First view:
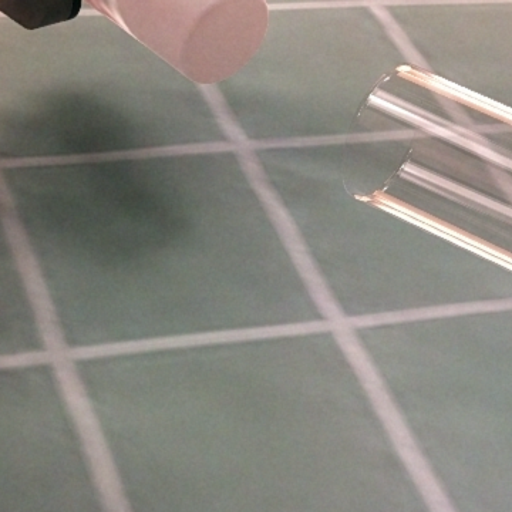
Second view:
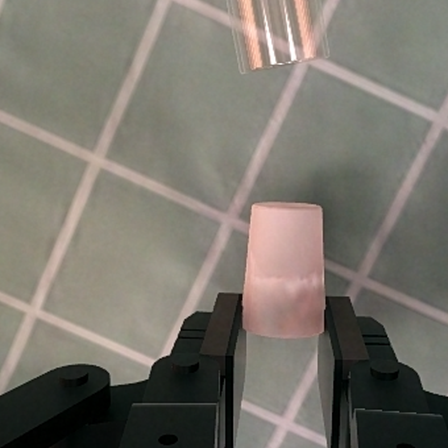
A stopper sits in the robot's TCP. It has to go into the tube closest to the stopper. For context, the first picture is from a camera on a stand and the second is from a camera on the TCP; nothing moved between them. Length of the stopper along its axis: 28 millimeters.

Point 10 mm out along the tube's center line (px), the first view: (323, 103)
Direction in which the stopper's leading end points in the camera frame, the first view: [0.68, 0.59, -0.43]

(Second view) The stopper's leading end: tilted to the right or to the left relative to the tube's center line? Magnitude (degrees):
12° right

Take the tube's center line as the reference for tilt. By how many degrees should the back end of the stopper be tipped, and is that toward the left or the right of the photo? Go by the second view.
12°, toward the right.
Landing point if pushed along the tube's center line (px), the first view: (404, 118)
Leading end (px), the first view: (227, 39)
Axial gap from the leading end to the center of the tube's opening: 0.0306 m
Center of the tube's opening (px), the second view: (284, 65)
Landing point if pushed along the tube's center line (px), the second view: (262, 69)
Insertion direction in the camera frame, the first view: [0.84, 0.40, -0.36]
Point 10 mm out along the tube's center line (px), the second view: (292, 110)
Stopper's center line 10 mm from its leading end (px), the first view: (185, 2)
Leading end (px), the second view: (286, 204)
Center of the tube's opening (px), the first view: (383, 131)
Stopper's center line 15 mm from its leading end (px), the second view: (284, 270)

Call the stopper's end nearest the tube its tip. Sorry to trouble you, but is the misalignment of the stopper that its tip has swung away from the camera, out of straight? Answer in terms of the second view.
Yes

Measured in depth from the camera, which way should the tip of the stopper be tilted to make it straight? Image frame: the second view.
Toward the camera

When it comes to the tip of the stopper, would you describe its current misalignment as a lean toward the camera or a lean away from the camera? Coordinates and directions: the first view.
Toward

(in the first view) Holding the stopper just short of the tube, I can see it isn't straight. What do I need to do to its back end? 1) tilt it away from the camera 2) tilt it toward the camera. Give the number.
2
